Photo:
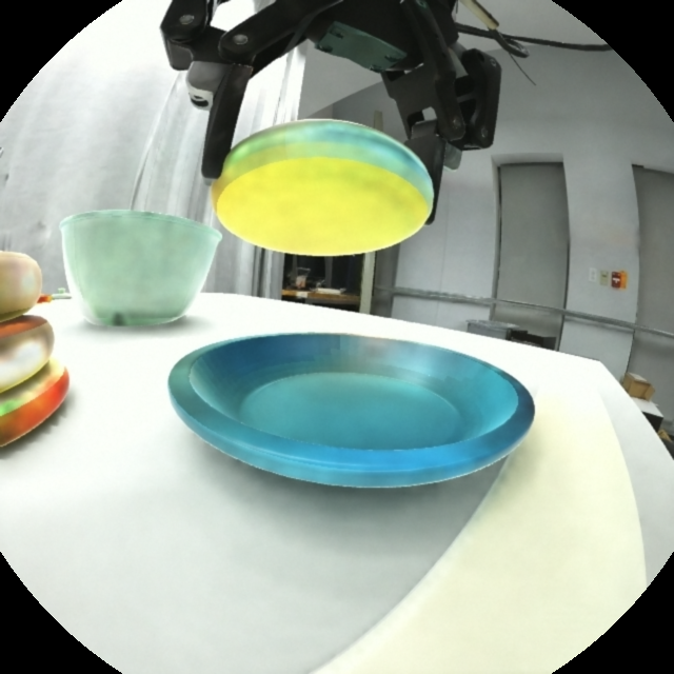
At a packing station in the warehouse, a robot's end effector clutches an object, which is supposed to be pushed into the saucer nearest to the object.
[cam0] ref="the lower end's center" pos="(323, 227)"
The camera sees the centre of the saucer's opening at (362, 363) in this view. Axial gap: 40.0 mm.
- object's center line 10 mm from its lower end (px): (323, 201)
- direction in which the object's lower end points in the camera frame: [0.02, 1.00, -0.05]
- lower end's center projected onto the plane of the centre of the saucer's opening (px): (313, 346)
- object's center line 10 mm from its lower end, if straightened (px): (326, 199)
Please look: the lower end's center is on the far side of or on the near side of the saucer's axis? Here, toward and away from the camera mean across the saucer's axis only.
far side
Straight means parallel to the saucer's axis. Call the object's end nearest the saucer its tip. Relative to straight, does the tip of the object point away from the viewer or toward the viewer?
toward
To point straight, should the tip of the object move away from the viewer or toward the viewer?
away
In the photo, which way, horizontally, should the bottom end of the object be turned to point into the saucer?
Left
